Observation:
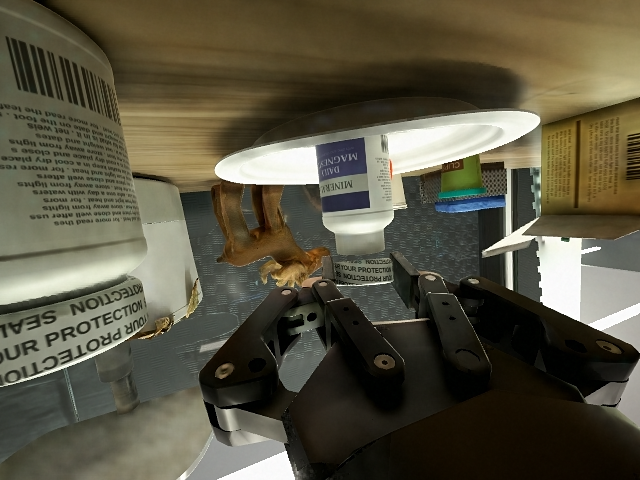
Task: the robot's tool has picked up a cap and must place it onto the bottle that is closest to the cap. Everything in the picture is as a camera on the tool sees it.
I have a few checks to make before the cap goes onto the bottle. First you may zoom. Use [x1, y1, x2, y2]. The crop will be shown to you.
[320, 230, 420, 330]
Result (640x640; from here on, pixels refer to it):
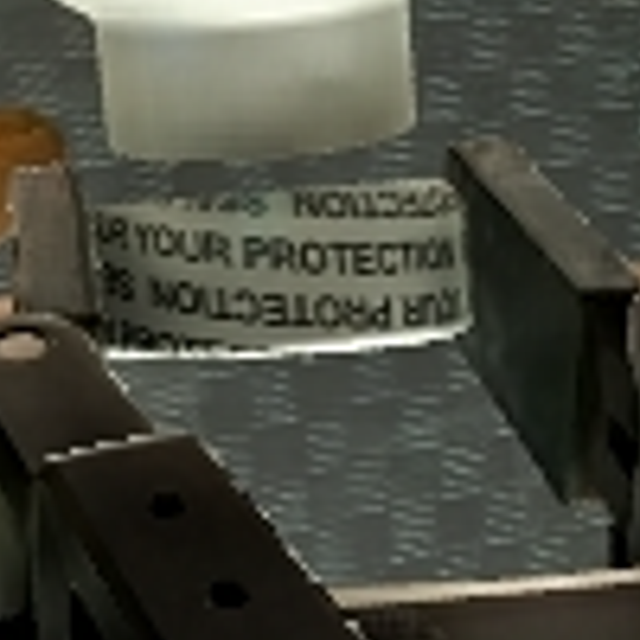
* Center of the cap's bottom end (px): (265, 194)
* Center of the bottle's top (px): (259, 131)
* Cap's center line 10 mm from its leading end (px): (274, 289)
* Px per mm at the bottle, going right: 9.6
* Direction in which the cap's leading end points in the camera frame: [-0.08, -0.99, 0.11]
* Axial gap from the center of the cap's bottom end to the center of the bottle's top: 6.6 mm
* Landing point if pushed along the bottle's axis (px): (260, 132)
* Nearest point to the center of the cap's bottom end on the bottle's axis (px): (265, 193)

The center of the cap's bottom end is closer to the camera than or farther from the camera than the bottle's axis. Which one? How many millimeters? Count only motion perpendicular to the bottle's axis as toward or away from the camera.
Can't tell exactly from this view: probably between 9.0 mm closer and 7.0 mm farther. I'd look again from closer, or from another side.

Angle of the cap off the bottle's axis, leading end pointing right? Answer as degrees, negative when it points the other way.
0

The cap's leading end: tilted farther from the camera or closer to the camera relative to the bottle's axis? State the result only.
Farther

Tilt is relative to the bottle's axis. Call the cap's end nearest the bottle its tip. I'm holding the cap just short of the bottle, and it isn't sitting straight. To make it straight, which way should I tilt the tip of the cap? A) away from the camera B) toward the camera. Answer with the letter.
B
